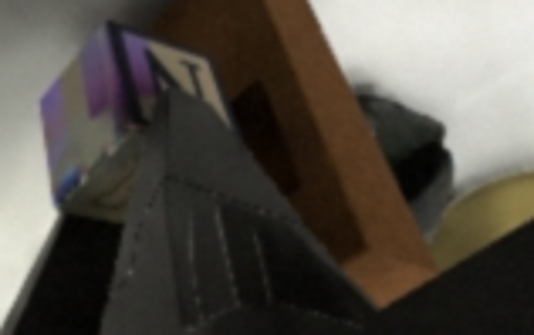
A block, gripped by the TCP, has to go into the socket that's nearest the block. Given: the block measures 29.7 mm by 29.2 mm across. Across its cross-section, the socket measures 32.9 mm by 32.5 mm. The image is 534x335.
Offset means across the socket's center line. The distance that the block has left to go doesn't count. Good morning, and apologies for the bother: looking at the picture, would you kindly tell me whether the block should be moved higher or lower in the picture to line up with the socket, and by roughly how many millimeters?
Lower, by 2 mm
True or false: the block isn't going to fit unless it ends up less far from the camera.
False
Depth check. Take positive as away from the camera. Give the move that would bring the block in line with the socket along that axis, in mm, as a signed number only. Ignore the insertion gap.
+4
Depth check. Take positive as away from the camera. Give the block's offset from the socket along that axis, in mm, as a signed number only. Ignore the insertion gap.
-4
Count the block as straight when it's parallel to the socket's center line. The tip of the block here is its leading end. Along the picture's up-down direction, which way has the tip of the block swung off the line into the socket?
Upward
